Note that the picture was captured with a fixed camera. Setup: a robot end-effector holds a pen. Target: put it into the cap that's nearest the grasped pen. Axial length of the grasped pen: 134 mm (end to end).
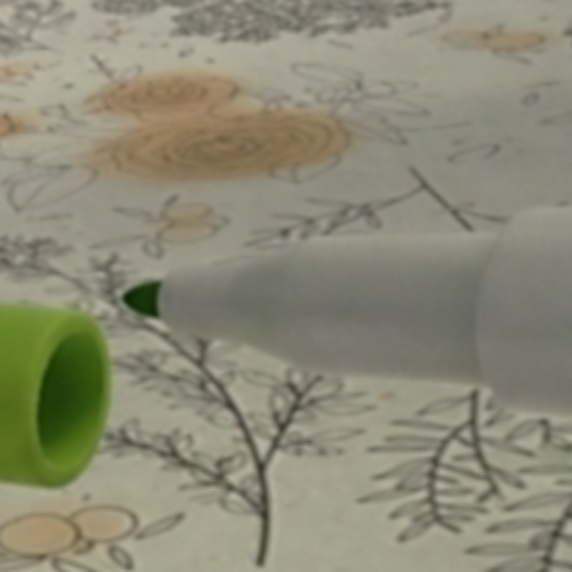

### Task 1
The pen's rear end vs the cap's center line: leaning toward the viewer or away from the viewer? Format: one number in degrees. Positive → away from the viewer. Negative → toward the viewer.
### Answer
-12
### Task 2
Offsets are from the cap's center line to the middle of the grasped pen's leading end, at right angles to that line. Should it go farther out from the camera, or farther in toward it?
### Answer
Farther out from the camera, 0.7 mm.
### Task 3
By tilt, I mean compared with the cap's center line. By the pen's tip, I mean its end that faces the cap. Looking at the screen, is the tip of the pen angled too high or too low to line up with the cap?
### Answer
Too low
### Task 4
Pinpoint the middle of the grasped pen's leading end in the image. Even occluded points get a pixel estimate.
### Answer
x=123, y=298
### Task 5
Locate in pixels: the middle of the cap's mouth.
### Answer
x=70, y=400
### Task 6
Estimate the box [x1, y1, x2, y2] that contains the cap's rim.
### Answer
[37, 332, 101, 468]
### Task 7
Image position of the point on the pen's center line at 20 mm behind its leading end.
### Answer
x=456, y=309
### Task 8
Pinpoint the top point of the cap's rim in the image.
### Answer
x=78, y=332
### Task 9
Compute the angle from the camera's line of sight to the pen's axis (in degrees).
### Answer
54°
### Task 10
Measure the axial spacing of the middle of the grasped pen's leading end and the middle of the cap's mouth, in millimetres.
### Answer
2.9 mm
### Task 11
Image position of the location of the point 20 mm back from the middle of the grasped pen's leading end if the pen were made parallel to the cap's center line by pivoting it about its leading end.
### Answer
x=486, y=329
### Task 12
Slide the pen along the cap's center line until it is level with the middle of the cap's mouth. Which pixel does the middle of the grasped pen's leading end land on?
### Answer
x=77, y=294
